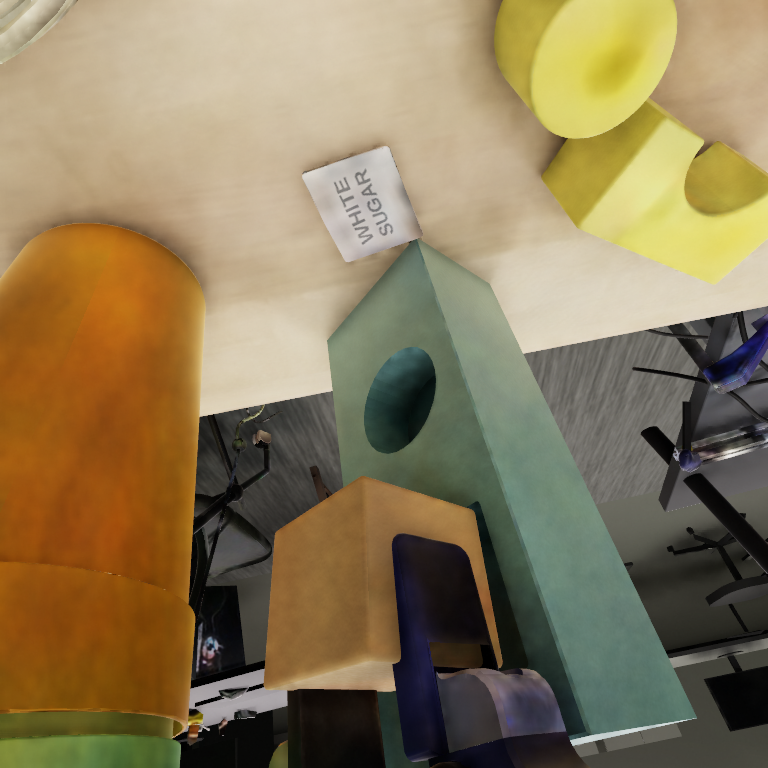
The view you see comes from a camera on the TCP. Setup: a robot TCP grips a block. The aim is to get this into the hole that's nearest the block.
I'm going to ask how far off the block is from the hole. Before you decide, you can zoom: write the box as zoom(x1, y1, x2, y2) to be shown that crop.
zoom(280, 388, 660, 768)
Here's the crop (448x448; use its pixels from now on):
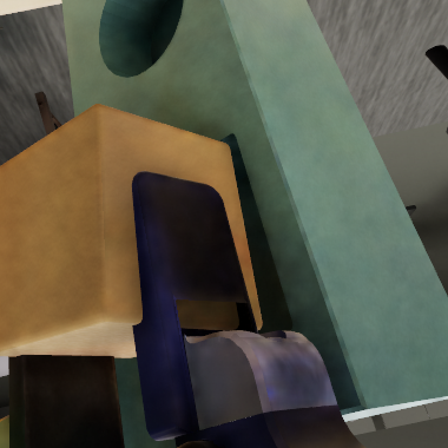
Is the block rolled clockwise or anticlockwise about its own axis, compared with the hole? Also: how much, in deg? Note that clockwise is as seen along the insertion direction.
clockwise, 5°
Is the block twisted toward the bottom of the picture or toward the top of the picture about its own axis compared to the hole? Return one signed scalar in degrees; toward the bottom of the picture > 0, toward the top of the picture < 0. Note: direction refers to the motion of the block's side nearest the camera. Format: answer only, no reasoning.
5
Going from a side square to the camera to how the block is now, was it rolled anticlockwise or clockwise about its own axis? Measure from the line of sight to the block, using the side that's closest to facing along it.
anticlockwise
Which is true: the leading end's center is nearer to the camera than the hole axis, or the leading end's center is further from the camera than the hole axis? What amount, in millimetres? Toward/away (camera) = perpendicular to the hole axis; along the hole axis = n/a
further, 0.2 mm
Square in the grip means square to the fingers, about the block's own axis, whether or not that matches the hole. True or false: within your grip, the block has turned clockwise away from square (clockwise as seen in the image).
True
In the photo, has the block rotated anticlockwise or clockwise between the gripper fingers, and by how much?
It has rotated 6° clockwise between the fingers.
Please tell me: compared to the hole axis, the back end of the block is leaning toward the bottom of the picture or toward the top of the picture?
up
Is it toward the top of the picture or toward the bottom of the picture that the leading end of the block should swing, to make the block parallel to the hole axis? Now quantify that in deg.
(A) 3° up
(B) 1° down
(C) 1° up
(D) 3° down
A
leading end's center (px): [181, 250]
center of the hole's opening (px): [191, 255]
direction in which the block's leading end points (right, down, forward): [0.77, 0.35, 0.53]
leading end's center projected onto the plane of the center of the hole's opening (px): [191, 251]
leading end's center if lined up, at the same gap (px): [181, 254]
